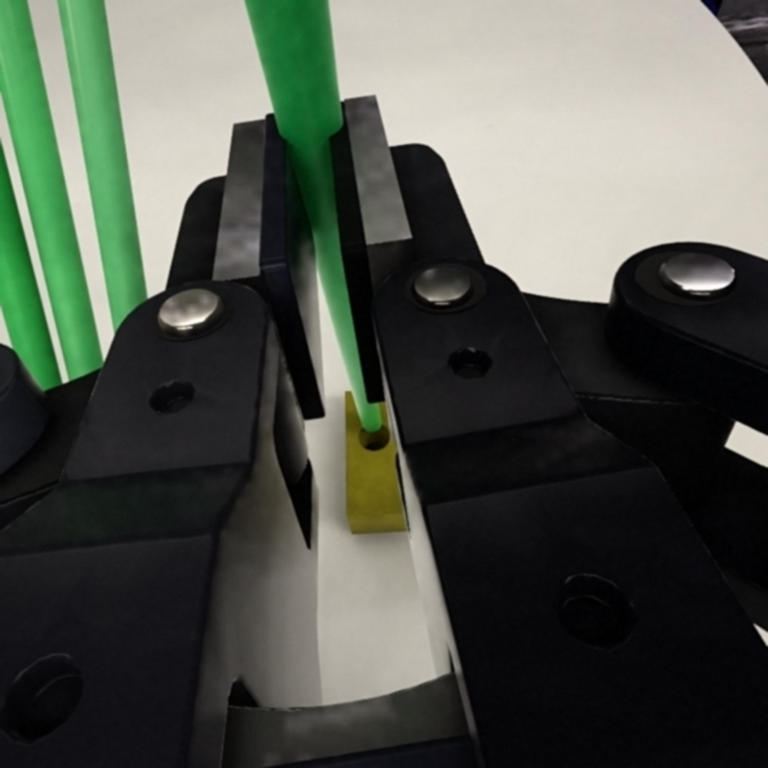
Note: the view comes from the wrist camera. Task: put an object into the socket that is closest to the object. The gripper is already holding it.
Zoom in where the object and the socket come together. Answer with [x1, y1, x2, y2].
[320, 380, 420, 480]
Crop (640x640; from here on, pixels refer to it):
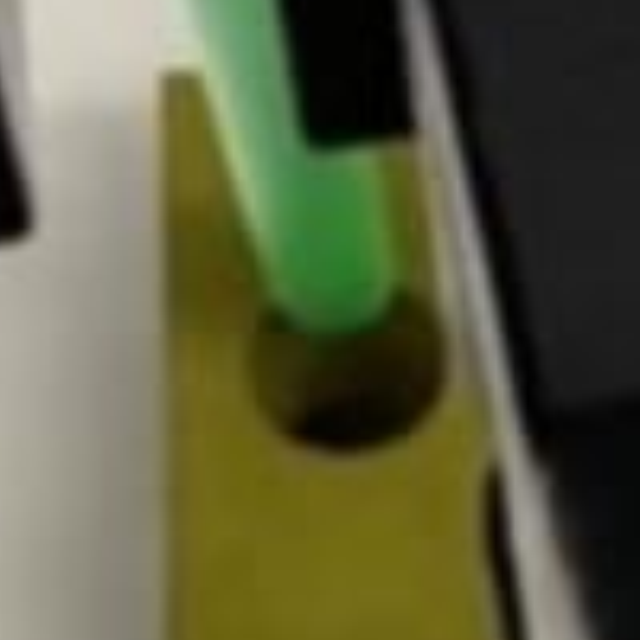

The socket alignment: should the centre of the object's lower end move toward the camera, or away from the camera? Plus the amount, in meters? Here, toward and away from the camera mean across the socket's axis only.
toward, 0.0040 m

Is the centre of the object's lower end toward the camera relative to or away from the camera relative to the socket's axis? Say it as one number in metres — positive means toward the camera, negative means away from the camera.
-0.0040

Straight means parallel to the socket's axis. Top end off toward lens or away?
toward

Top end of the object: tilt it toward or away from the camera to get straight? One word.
away
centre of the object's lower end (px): (332, 273)
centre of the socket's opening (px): (346, 363)
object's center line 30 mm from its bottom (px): (312, 169)
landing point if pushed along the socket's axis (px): (337, 308)
